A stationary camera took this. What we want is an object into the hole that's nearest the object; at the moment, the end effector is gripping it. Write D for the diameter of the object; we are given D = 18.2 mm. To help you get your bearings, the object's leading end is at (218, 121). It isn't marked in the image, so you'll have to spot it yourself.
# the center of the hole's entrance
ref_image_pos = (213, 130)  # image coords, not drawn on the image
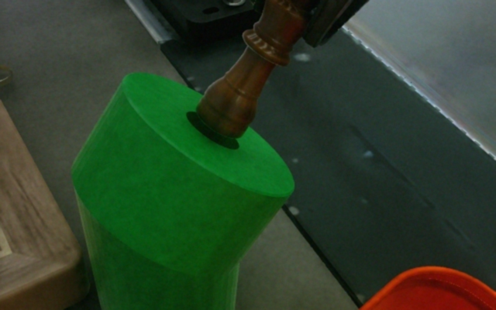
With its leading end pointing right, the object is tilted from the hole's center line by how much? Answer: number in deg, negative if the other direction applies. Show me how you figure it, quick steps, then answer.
Leading end at (218, 121)
30 mm back along its center line: (267, 46)
If it were straight, that would be at (269, 46)
The difference has a component of 1.7 px left
At about 3.2 px/mm, that's 1.7 / 3.2 = 0.5 mm
Its tail end leans asin(0.5 / 30) = 1° that way, so its leading end points right
Final answer: 1

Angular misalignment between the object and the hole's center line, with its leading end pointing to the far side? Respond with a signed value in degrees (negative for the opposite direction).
6

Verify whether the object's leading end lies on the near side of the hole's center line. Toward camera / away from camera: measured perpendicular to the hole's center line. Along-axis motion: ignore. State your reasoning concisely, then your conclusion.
Leading end at (218, 121), hole at (213, 130)
Gap along the axis ≈ 5.1 mm
Pushed straight in, it lands at (210, 134)
Its miss has a component of 4.7 px to the near side
Scale that way ≈ 0.86 px/mm
Offset = 4.7 / 0.86 = 5.5 mm
Final answer: Yes
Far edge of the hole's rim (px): (217, 123)
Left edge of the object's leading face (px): (195, 106)
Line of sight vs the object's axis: 68 deg
